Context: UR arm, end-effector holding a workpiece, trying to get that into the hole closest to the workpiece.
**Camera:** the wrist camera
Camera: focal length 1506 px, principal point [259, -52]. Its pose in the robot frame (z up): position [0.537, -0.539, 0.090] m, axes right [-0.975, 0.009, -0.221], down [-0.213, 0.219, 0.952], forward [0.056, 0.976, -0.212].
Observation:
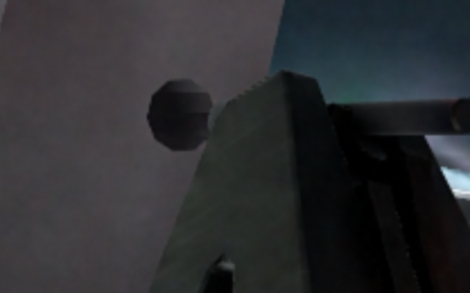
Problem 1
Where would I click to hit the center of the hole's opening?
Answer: [181, 115]
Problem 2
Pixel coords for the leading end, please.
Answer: [226, 122]
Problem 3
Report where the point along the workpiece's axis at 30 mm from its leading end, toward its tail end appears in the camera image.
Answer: [412, 117]
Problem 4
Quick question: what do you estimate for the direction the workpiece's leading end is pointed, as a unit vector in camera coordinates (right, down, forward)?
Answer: [-0.46, 0.11, 0.88]
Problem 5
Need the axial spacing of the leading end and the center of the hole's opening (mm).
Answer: 18.5 mm
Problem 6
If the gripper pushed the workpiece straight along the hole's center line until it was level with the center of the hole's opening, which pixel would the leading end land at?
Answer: [145, 119]
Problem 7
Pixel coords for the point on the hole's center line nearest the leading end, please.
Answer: [266, 116]
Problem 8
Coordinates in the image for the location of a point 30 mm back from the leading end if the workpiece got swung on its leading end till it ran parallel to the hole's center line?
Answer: [410, 126]
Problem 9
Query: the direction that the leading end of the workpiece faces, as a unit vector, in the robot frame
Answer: [0.47, 0.88, 0.02]
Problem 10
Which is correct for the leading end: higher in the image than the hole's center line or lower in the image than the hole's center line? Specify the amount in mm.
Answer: lower, 0.5 mm
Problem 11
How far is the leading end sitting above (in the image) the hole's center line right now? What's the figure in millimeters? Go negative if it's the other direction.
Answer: -0.5
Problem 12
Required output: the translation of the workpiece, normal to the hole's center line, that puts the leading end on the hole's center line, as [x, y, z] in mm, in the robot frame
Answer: [-3.2, 1.8, -1.4]
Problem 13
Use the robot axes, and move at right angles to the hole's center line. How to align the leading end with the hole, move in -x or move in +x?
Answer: -x
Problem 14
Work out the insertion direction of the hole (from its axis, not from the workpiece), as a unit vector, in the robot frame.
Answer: [0.48, 0.88, 0.00]
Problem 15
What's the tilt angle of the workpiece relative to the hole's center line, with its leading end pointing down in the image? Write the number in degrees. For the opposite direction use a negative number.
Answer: 1
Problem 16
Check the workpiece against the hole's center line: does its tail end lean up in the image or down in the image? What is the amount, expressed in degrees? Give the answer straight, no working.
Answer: up, 1°
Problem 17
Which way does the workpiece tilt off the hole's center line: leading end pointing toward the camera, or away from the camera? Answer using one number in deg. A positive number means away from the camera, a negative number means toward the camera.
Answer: 0
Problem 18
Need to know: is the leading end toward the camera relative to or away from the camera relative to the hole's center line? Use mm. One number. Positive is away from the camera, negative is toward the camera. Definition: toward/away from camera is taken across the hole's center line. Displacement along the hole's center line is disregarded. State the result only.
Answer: -3.9
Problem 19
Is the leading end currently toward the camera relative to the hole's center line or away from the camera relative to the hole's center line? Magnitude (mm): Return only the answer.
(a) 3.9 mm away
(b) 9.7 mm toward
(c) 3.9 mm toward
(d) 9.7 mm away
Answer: c
